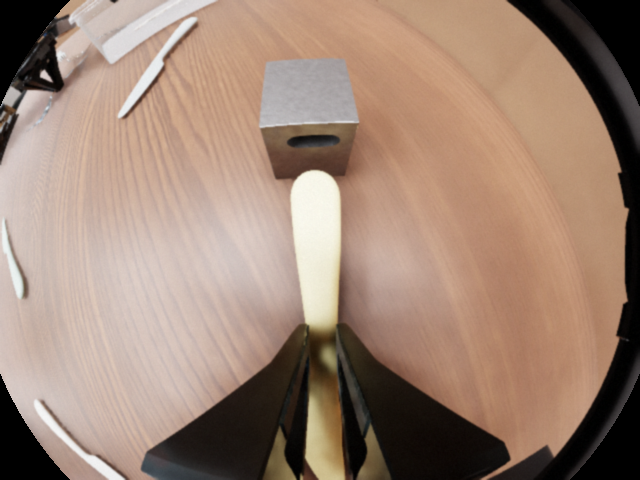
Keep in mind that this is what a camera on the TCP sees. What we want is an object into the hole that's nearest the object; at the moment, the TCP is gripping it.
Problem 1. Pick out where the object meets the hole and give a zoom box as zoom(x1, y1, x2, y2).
zoom(190, 70, 490, 370)
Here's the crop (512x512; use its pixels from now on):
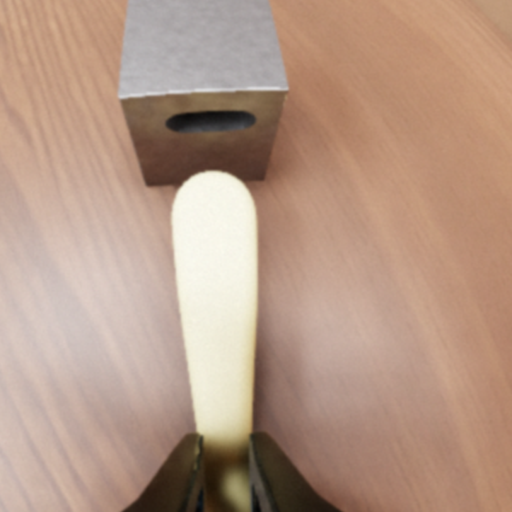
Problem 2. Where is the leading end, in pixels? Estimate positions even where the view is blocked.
(211, 172)
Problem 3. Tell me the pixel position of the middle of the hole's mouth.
(210, 121)
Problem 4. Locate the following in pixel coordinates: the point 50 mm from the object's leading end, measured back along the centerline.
(222, 358)
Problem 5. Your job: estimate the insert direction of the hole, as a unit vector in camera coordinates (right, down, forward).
[-0.07, -0.97, 0.22]
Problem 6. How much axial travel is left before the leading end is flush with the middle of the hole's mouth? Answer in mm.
8.2 mm
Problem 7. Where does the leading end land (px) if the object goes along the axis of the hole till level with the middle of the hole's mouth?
(209, 148)
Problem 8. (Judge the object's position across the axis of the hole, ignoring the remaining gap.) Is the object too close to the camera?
No.
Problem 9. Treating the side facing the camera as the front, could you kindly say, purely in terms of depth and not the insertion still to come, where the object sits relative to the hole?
Behind it
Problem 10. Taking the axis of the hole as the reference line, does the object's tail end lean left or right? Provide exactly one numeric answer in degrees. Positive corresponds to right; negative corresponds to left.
-0.7
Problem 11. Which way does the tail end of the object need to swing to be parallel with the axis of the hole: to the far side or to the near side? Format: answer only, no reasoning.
Near side
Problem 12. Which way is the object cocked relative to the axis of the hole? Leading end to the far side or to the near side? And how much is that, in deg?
Near side, 3.2°
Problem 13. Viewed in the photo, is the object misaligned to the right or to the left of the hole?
Left
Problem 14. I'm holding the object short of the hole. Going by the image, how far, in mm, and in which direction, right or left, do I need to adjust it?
0.8 mm, right
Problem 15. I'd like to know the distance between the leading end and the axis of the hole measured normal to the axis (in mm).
12.9 mm
